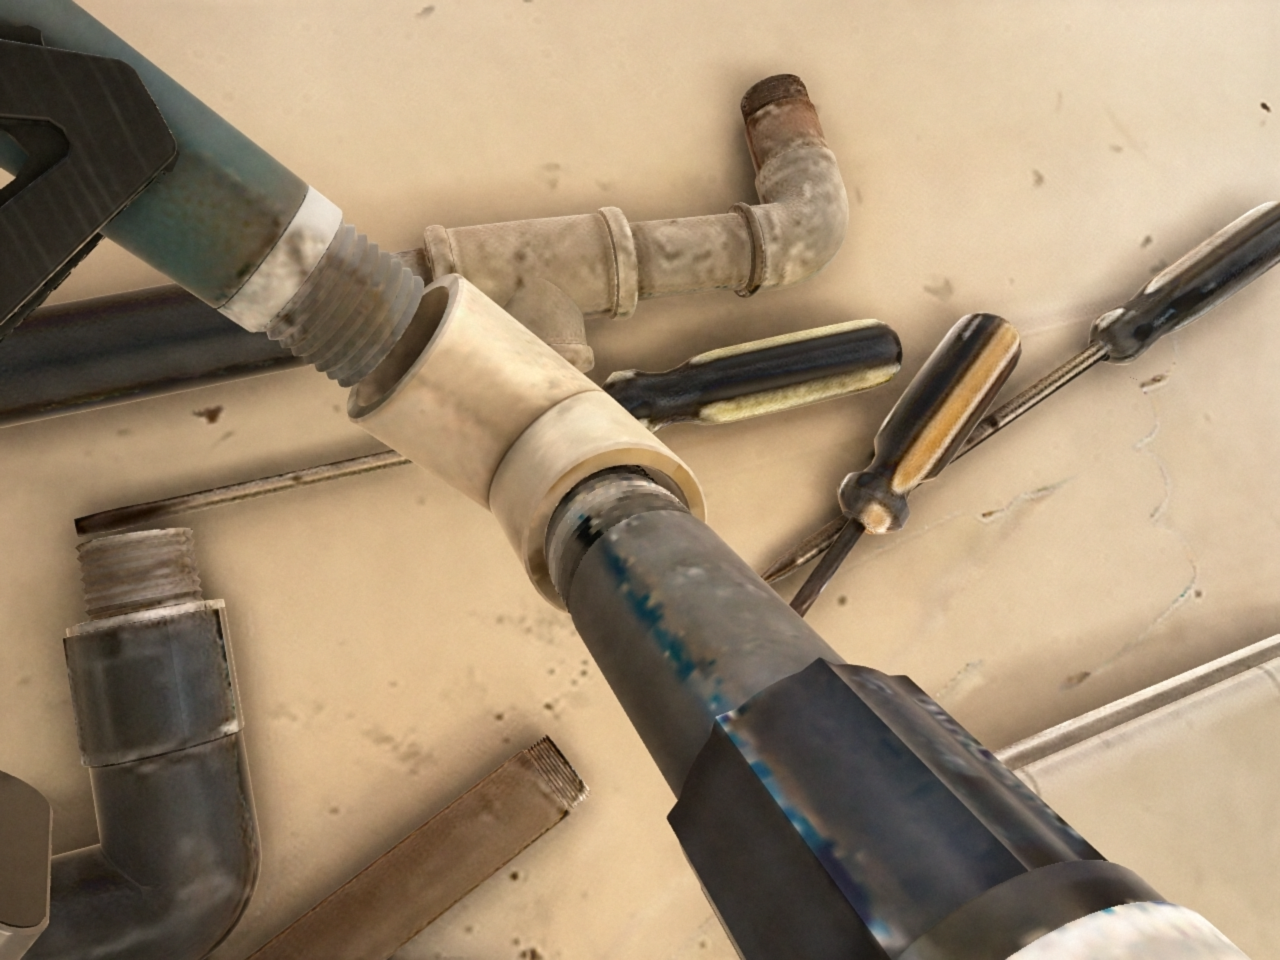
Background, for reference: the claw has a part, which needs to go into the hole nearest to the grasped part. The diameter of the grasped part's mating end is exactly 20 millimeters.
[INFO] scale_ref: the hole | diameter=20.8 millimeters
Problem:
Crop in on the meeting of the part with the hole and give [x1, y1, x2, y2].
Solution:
[90, 180, 470, 560]
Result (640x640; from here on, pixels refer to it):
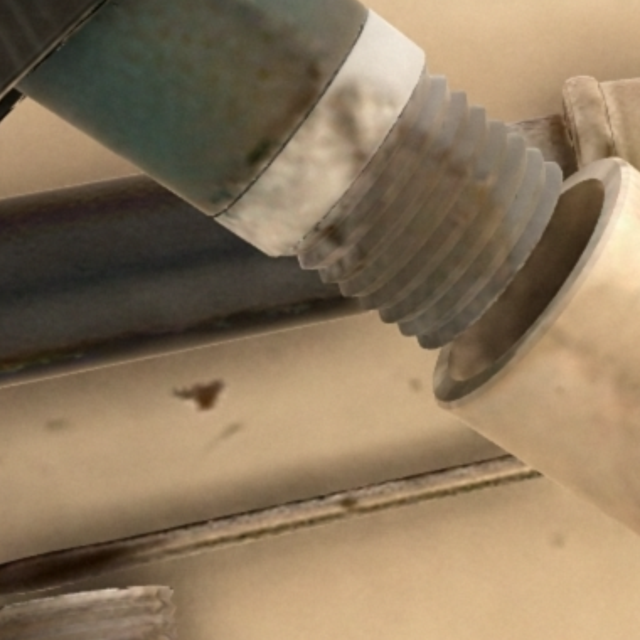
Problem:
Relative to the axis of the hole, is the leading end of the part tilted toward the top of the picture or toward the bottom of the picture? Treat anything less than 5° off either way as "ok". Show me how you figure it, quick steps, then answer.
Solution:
Leading end at [491, 256]
30 mm back along its center line: [172, 27]
If it were straight, that would be at [173, 25]
The difference has a component of 2.3 px toward the bottom of the picture
At about 12.88 px/mm, that's 2.3 / 12.88 = 0.2 mm
Its tail end leans asin(0.2 / 30) = 0° that way
So: ok
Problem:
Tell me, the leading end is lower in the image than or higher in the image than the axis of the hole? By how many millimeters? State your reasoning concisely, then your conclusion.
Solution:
Leading end at [491, 256], hole at [525, 277]
Gap along the axis ≈ 3.4 mm
Pushed straight in, it lands at [523, 279]
Its miss has a component of 2.7 px toward the bottom of the picture
Scale that way ≈ 11.26 px/mm
Offset = 2.7 / 11.26 = 0.2 mm
So: 0.2 mm lower
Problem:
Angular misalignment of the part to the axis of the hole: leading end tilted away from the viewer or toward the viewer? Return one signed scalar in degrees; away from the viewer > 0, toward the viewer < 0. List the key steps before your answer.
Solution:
If it were straight, the part would be seen about 76° from end-on
It's seen about 76° from end-on
Its tail end leans 76 - 76 = 0°
So: 0
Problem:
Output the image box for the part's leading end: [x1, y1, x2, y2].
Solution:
[421, 165, 564, 351]
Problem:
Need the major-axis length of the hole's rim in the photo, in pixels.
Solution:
237
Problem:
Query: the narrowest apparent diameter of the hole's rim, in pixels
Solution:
63
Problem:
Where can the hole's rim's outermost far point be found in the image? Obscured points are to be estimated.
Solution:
[500, 260]
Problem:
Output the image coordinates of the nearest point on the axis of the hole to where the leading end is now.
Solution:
[493, 254]
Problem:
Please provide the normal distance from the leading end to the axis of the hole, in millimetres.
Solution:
0.2
